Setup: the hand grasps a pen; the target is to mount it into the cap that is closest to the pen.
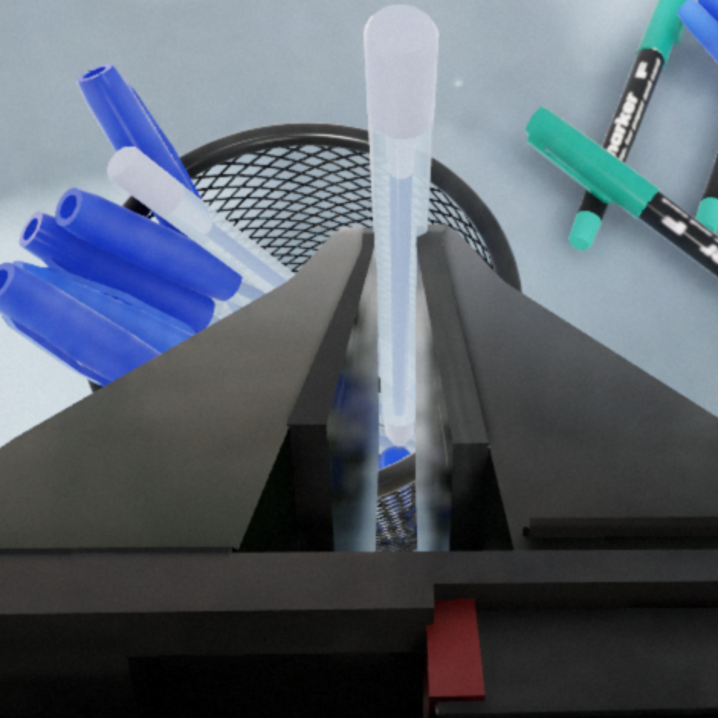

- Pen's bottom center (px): (399, 448)
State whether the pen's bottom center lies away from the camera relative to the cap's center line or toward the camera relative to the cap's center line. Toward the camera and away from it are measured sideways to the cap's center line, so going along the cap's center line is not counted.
Toward
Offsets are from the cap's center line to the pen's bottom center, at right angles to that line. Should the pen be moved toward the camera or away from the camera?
away from the camera
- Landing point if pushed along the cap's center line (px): (399, 473)
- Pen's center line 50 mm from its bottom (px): (400, 359)
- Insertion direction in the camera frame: [-0.08, 0.38, 0.92]
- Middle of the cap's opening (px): (396, 462)
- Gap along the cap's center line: 19 mm
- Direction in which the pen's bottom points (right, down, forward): [-0.09, 0.38, 0.92]
